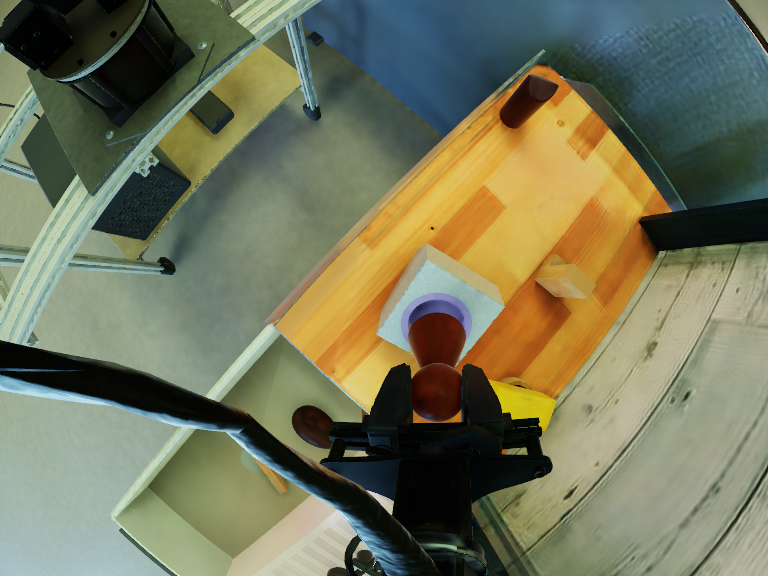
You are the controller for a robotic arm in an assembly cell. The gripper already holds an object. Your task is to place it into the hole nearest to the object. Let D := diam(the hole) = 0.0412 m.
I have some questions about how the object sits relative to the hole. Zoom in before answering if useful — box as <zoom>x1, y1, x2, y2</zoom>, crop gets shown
<zoom>340, 270, 530, 460</zoom>
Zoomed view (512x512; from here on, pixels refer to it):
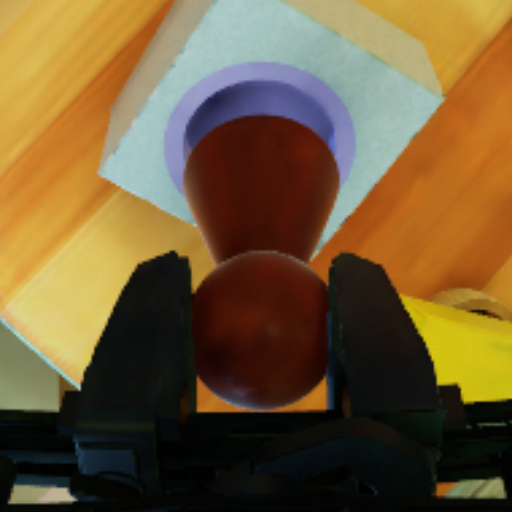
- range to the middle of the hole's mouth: 26.6 cm
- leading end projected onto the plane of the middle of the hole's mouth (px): (259, 137)
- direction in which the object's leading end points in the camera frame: [0.12, -0.41, 0.90]
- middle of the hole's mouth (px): (259, 149)
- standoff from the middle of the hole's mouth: 21.9 mm
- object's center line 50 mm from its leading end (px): (262, 310)
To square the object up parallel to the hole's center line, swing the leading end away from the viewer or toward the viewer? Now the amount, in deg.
0 degrees
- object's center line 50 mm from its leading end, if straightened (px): (265, 310)
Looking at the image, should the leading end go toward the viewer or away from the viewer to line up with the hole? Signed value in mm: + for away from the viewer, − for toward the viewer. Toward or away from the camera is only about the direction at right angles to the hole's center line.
3.5
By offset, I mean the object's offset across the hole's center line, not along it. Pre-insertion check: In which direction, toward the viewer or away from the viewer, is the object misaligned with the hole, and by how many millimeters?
Toward the viewer, 3.5 mm
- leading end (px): (261, 181)
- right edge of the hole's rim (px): (336, 145)
